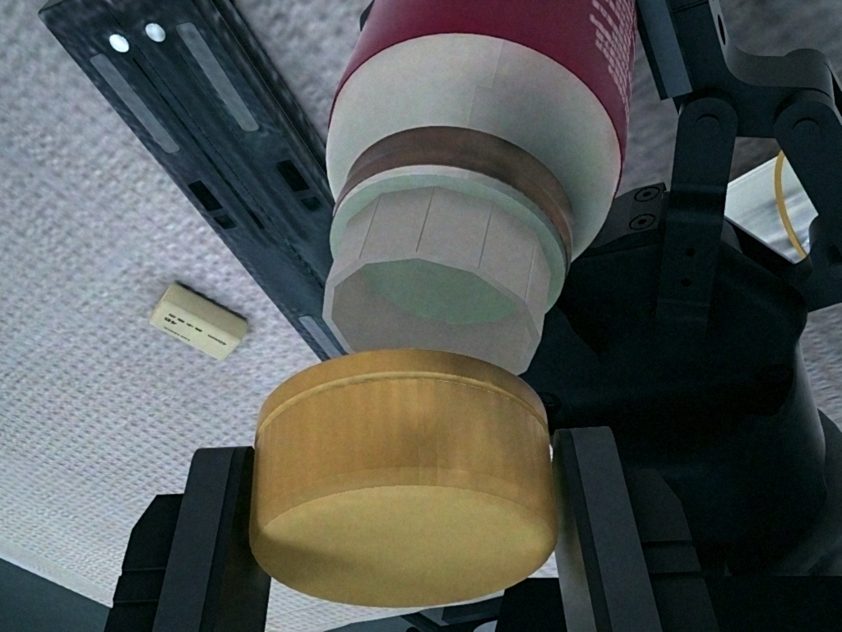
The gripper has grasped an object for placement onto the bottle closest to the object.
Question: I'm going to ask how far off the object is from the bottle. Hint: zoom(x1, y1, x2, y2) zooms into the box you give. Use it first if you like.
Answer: zoom(130, 172, 590, 632)
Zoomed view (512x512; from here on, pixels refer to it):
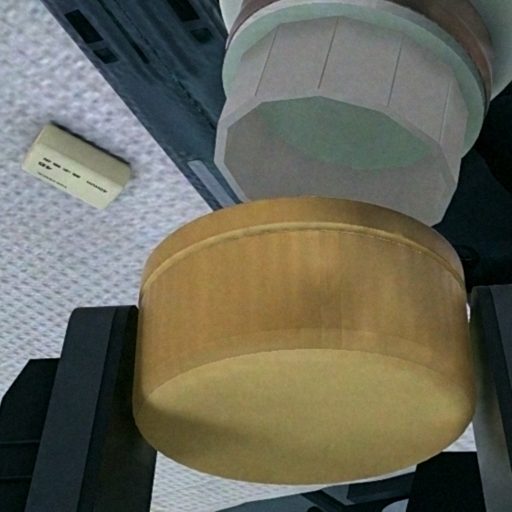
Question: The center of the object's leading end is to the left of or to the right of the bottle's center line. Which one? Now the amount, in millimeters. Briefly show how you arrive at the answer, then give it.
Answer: Leading end at (303, 288), bottle at (331, 173)
Gap along the axis ≈ 19.1 mm
Pushed straight on, it lands at (333, 170)
Its miss has a component of 1.0 px to the right
Scale that way ≈ 7.3 px/mm
Offset = 1.0 / 7.3 = 0.1 mm
=> right, 0.1 mm
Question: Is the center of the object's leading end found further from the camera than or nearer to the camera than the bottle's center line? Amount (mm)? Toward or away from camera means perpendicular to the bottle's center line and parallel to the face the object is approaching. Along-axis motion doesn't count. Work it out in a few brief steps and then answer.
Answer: Leading end at (303, 288), bottle at (331, 173)
Gap along the axis ≈ 19.1 mm
Pushed straight on, it lands at (333, 170)
Its miss has a component of 3.5 px nearer to the camera
Scale that way ≈ 4.41 px/mm
Offset = 3.5 / 4.41 = 0.8 mm
=> nearer, 0.8 mm
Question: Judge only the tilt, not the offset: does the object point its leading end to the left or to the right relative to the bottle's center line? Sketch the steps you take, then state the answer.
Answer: Leading end at (303, 288)
10 mm back along its center line: (304, 362)
If it were straight, that would be at (284, 360)
The difference has a component of 19.8 px to the right
At about 8.46 px/mm, that's 19.8 / 8.46 = 2.3 mm
Its tail end leans asin(2.3 / 10) = 13° that way, so its leading end points to the left
=> left
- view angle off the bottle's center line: 53°
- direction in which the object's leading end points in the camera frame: [-0.03, -0.79, 0.61]
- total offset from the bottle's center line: 0.8 mm
